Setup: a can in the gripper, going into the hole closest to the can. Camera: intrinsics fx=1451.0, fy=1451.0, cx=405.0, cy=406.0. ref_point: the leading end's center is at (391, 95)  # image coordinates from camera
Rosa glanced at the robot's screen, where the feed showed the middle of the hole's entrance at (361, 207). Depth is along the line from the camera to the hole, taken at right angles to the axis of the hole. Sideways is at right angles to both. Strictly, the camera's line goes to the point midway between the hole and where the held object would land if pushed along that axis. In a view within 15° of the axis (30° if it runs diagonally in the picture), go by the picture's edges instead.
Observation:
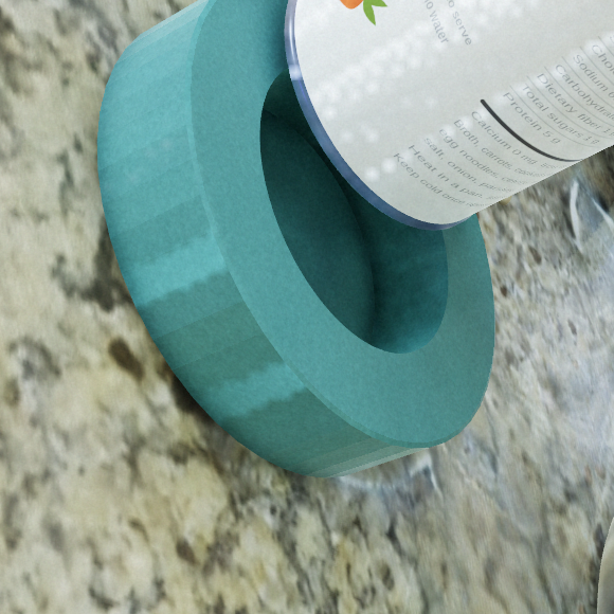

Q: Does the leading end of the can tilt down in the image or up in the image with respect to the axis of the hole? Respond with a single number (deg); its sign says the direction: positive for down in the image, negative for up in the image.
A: 3

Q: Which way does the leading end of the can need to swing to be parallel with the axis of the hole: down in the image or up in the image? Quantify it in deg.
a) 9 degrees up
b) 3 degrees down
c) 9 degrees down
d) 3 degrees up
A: d

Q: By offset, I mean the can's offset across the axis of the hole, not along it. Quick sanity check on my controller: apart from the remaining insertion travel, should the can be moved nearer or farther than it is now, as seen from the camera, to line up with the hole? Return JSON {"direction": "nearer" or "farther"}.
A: {"direction": "nearer"}

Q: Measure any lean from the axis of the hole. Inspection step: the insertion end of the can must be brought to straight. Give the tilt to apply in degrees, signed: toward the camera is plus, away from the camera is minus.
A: 7°

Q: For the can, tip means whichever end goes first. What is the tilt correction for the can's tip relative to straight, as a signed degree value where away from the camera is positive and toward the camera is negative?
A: -7°

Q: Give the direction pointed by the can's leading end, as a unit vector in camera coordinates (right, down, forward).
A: [-0.73, 0.29, 0.62]

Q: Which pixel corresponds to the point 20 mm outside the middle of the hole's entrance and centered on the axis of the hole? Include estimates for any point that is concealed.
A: (425, 178)

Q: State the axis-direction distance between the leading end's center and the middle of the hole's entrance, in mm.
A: 9.8

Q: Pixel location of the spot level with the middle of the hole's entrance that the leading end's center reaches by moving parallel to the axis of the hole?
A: (361, 109)

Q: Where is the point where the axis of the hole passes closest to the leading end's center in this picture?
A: (392, 193)

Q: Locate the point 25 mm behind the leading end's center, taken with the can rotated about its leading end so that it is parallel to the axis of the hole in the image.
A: (471, 55)
